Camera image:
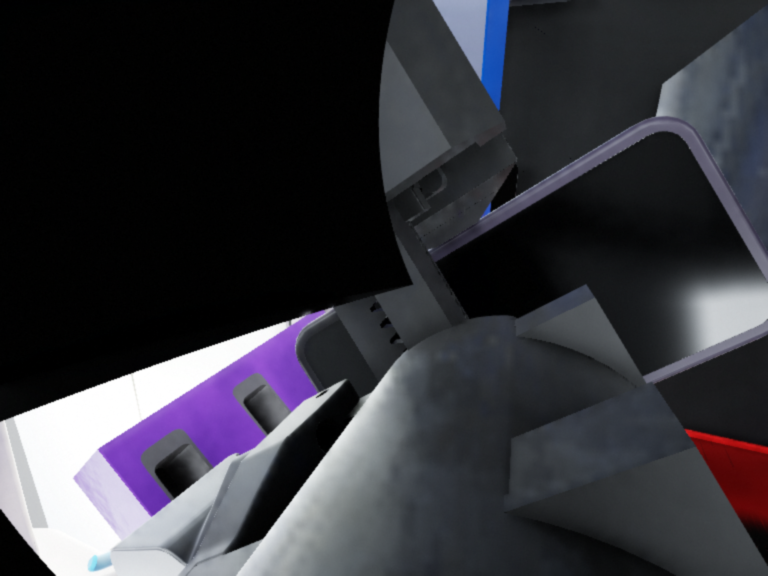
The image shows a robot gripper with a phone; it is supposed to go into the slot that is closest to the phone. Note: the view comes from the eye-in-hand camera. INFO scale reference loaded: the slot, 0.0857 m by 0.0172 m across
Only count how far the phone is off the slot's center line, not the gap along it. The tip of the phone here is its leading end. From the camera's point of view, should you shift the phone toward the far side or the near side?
The far side
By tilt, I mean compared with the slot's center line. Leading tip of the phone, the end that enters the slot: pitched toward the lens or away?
Toward the lens
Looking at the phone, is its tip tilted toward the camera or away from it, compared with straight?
toward
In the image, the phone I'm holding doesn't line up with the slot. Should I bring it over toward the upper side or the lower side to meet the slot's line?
lower
